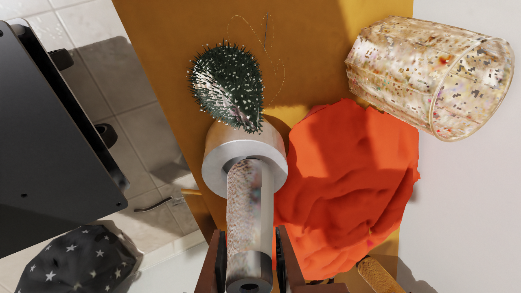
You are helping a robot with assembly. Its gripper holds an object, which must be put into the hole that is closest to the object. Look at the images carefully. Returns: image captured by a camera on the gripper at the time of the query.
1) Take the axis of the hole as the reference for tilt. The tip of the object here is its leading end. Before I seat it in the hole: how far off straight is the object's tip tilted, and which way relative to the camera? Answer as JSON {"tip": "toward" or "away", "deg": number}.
{"tip": "away", "deg": 2}
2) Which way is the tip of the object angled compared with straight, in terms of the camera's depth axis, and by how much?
Away from the camera, 2°
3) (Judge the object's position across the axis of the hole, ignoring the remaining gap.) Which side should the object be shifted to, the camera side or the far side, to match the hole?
The far side, 10.1 mm.
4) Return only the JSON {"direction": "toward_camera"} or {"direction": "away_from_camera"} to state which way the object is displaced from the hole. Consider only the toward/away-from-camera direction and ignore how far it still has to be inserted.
{"direction": "toward_camera"}
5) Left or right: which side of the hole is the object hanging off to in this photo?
right
